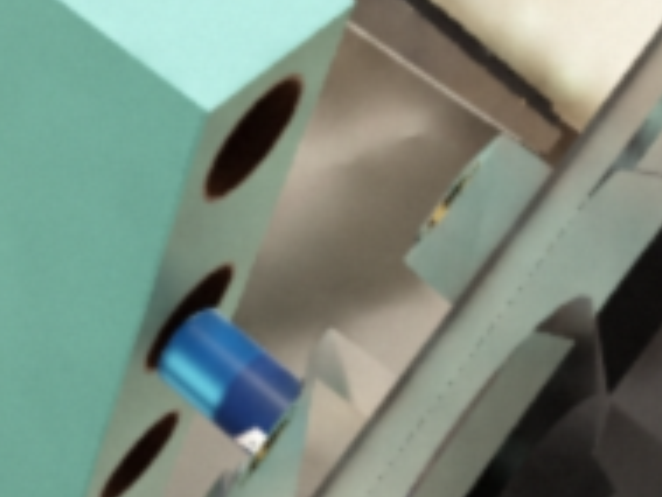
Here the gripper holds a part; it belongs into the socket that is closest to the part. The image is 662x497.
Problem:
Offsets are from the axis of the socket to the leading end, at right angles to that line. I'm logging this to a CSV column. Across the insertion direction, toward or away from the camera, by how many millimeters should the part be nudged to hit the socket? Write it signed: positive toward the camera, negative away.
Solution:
-7
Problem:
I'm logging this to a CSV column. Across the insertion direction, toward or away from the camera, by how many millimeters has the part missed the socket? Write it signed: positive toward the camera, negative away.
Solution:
7
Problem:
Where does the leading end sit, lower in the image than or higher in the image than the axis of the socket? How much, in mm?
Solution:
3 mm lower
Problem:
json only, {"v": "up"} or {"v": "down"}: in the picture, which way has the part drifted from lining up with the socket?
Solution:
{"v": "down"}
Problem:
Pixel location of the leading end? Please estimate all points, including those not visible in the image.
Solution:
[184, 340]
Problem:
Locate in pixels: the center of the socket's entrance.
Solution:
[190, 317]
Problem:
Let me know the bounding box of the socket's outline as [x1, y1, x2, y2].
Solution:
[147, 266, 231, 369]
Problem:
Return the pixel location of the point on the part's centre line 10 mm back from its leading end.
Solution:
[247, 393]
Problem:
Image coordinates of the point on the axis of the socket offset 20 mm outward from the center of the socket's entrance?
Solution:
[316, 419]
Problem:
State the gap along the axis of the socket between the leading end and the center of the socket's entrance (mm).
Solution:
3
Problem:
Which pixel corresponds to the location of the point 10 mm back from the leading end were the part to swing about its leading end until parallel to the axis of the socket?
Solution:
[249, 393]
